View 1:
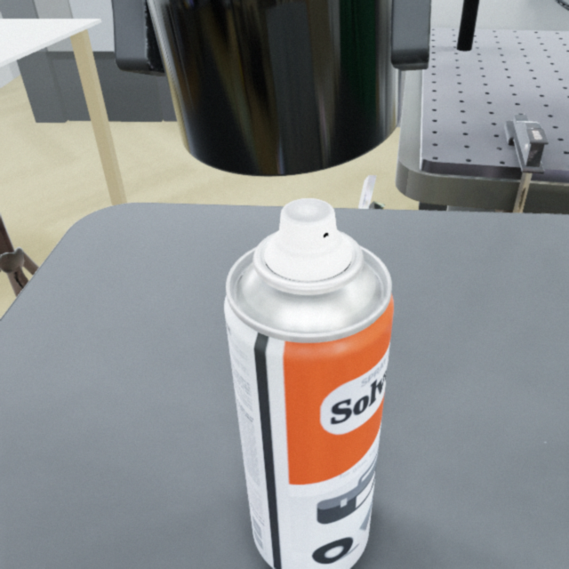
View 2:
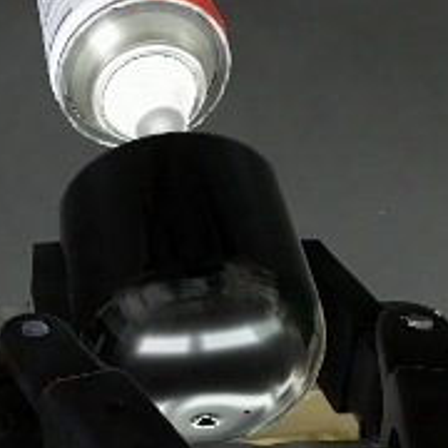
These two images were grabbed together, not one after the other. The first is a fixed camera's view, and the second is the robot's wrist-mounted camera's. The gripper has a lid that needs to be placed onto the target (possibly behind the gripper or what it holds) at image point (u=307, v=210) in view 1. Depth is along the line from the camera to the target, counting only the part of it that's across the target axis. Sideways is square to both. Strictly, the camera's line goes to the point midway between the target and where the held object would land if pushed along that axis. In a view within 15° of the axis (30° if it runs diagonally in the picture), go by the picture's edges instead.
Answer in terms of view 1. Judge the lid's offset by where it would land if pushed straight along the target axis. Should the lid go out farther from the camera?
Yes

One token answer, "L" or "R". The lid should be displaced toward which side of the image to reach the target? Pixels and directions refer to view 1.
R

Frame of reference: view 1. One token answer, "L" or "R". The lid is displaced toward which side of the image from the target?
L

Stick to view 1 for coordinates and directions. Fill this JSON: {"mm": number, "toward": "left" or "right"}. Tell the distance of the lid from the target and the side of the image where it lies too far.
{"mm": 4.3, "toward": "left"}

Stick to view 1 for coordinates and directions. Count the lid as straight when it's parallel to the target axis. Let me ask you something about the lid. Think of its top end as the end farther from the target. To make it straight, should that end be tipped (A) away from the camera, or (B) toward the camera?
A

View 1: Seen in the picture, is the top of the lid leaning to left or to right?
left

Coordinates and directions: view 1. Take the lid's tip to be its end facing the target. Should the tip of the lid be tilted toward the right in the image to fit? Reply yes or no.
no

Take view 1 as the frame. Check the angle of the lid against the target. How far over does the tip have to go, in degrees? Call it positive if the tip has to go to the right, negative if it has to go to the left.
-4.5°
